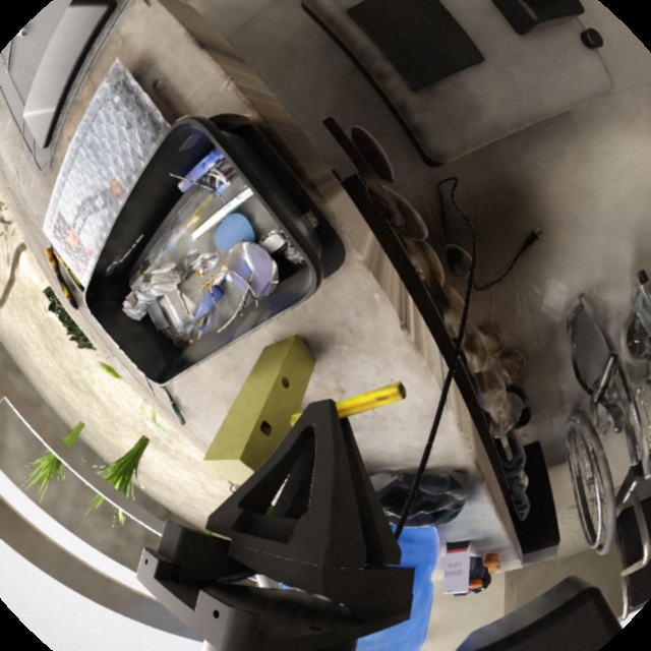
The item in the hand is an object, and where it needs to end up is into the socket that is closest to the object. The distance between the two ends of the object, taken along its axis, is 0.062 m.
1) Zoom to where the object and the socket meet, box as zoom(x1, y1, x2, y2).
zoom(220, 370, 330, 480)
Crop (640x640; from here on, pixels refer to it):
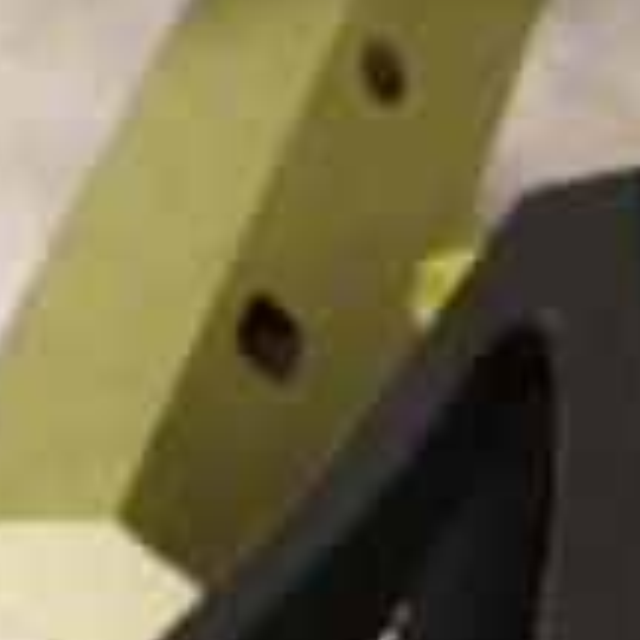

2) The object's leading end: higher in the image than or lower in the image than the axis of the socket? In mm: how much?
0.5 mm higher

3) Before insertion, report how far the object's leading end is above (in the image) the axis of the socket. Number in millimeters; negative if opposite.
0.5
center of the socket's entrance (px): [270, 338]
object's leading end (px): [434, 306]
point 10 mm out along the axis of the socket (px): [345, 326]
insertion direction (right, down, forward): [-0.83, 0.33, 0.45]
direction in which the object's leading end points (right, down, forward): [-0.81, 0.39, 0.44]
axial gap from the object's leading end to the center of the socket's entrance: 20.8 mm
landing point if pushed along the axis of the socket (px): [270, 333]
